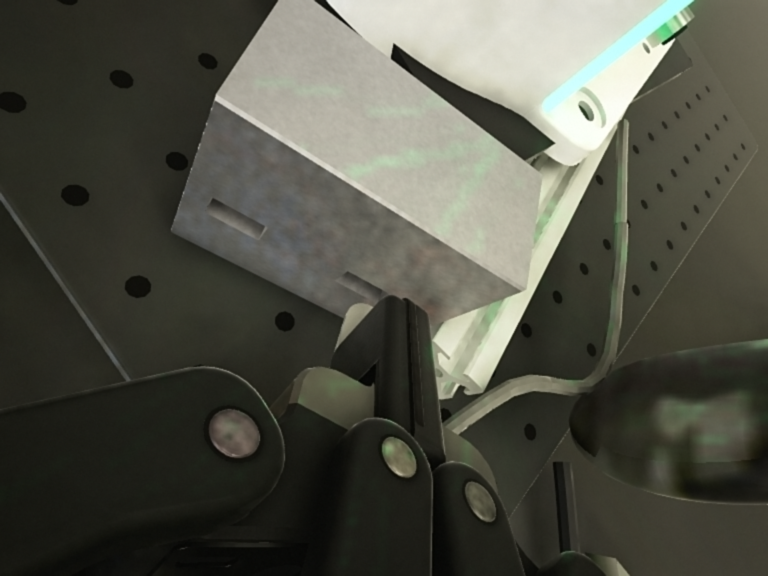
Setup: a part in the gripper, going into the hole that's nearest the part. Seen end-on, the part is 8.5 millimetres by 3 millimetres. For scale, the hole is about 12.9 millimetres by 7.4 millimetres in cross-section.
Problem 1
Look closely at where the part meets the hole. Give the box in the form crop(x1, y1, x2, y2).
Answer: crop(320, 230, 460, 370)
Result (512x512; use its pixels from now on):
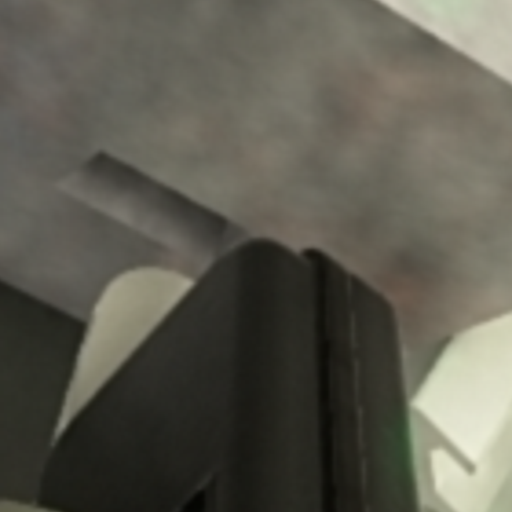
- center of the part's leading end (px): [169, 284]
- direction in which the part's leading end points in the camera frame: [0.19, -0.78, 0.60]
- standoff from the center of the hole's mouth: 4.7 mm
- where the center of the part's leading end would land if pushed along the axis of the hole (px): [189, 223]
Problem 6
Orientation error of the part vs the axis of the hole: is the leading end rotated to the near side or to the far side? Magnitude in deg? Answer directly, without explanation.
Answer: 9° to the far side
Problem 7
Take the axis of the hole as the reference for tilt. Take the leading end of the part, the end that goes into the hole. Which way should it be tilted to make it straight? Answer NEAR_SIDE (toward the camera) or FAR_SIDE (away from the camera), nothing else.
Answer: NEAR_SIDE
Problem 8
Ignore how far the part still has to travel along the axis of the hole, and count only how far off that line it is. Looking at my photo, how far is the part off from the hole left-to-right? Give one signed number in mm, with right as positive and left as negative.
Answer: +2.1 mm
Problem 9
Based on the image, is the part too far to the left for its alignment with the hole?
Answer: No
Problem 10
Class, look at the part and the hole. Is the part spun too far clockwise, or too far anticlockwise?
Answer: anticlockwise
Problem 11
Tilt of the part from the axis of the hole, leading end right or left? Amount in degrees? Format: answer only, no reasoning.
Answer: 2° left
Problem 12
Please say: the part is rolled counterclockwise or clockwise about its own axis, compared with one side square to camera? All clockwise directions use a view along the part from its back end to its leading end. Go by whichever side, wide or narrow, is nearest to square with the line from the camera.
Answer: clockwise
